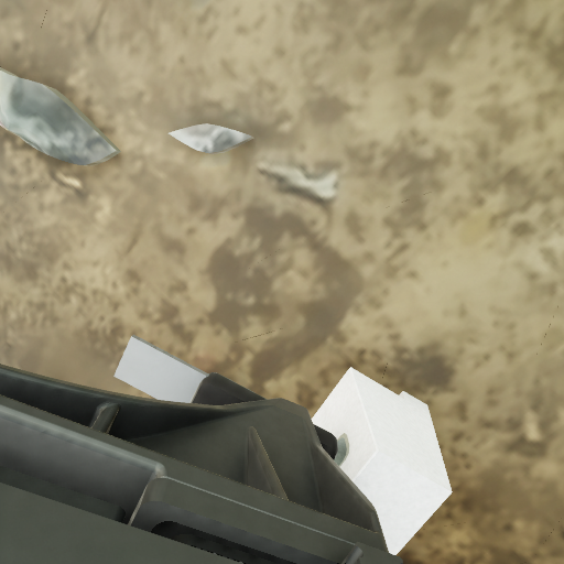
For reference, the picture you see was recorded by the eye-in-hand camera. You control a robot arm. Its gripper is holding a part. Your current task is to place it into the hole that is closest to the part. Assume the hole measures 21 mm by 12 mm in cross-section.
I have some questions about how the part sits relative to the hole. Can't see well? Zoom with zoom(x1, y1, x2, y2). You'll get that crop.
zoom(150, 290, 420, 560)
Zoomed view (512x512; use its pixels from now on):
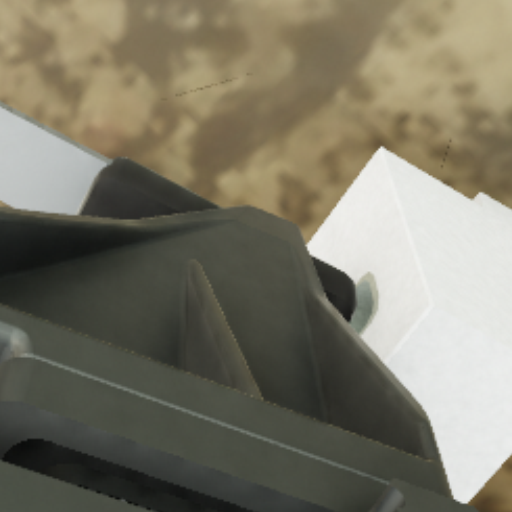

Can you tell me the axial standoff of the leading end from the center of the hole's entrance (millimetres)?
1.8 mm

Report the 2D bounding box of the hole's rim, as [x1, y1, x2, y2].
[311, 279, 373, 382]

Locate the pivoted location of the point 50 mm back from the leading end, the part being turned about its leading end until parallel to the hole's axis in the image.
(117, 208)

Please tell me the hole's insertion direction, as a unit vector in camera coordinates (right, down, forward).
[0.84, 0.52, 0.15]

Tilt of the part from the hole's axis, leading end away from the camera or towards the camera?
towards

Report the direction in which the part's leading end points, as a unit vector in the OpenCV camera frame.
[0.88, 0.47, -0.01]

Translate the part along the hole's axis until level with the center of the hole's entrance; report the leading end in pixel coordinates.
(347, 334)

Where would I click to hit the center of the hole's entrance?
(341, 330)

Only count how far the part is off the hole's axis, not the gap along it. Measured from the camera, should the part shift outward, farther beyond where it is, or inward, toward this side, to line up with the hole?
Outward

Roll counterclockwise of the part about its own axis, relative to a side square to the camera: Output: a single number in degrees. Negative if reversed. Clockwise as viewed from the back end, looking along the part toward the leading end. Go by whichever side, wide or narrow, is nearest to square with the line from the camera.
-32
